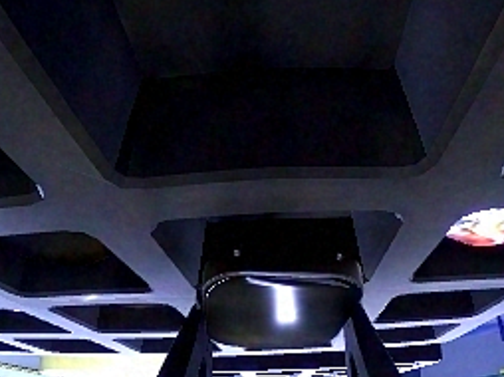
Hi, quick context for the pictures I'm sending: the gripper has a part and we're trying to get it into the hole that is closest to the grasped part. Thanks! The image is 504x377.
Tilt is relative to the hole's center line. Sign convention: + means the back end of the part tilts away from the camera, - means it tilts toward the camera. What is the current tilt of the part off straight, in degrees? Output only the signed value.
-11

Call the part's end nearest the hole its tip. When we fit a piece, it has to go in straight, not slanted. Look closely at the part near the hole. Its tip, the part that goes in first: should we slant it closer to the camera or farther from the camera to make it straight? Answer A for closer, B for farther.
A

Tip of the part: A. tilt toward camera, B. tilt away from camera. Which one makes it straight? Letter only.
A
